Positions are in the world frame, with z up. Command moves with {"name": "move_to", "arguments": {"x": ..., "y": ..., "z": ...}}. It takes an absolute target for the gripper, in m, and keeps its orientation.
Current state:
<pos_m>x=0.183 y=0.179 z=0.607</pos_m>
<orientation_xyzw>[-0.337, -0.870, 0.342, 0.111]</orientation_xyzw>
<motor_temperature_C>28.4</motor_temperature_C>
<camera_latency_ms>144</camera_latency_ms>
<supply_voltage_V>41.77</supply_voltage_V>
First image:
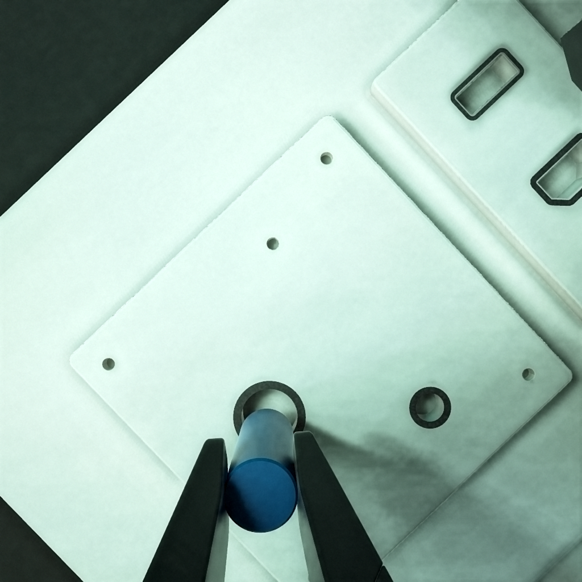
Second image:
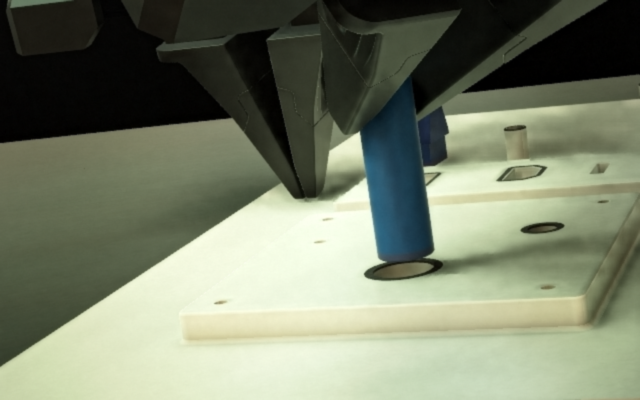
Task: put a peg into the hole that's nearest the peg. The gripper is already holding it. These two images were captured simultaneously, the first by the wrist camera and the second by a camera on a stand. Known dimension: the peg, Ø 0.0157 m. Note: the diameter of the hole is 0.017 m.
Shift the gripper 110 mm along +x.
{"name": "move_to", "arguments": {"x": 0.293, "y": 0.179, "z": 0.607}}
